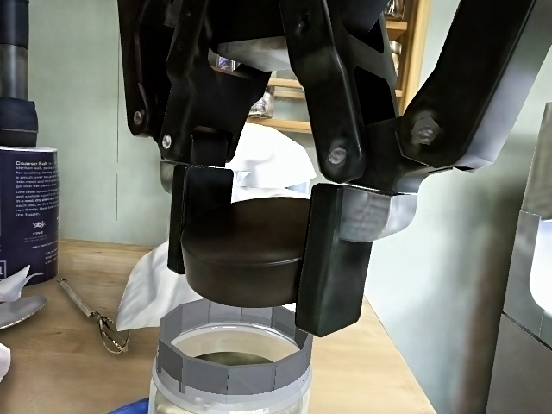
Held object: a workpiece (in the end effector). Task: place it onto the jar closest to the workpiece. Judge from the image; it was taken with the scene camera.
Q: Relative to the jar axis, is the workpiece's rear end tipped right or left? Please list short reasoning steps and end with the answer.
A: Lower end at [266, 261]
10 mm back along its center line: [264, 232]
If it were straight, that would be at [269, 230]
The difference has a component of 5.4 px left
At about 3.19 px/mm, that's 5.4 / 3.19 = 1.7 mm
Its rear end leans asin(1.7 / 10) = 10° that way, so its lower end points right
Answer: Left
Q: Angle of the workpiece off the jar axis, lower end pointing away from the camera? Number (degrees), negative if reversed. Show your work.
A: If it were straight, the workpiece would be seen about 74° from end-on
It's seen about 62° from end-on
Its rear end leans 74 - 62 = 12° closer to the camera, so its lower end points farther from the camera
Answer: 12
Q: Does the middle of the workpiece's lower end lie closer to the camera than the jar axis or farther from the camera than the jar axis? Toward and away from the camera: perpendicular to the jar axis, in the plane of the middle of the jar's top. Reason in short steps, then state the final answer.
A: Lower end at [266, 261], jar at [237, 325]
Gap along the axis ≈ 17.9 mm
Pushed straight on, it lands at [262, 314]
Its miss has a component of 13.0 px farther from the camera
Scale that way ≈ 1.4 px/mm
Offset = 13.0 / 1.4 = 9.3 mm
Answer: Farther
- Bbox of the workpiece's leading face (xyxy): [185, 228, 348, 309]
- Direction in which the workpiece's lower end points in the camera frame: [0.07, 0.94, 0.34]
